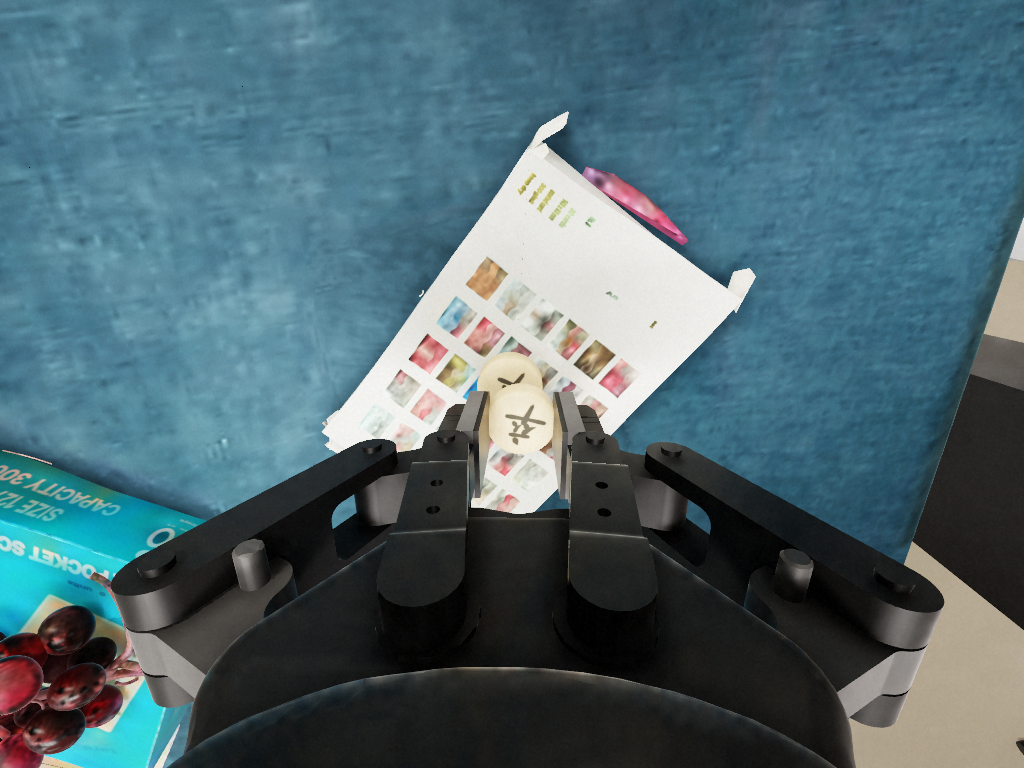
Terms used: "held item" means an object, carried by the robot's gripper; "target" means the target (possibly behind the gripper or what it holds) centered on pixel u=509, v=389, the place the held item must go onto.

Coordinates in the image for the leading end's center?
(521, 413)
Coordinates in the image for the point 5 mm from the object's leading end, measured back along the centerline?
(521, 418)
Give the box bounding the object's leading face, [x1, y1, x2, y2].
[488, 382, 554, 443]
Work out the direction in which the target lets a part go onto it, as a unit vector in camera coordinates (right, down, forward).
[0.03, -0.33, 0.94]
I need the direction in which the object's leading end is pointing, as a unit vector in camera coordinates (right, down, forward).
[0.03, -0.34, 0.94]
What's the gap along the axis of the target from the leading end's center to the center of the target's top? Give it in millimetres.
4.6 mm
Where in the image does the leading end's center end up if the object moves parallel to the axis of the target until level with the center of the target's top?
(521, 408)
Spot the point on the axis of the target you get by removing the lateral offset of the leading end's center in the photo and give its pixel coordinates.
(509, 393)
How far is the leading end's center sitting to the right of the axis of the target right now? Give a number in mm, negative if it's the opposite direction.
5.0
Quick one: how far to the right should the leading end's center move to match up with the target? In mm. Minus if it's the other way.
-5.0
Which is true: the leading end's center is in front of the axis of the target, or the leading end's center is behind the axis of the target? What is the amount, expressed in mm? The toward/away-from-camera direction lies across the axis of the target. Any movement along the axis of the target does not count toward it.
7.8 mm behind
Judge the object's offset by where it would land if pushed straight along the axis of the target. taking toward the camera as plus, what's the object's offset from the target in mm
-7.8 mm
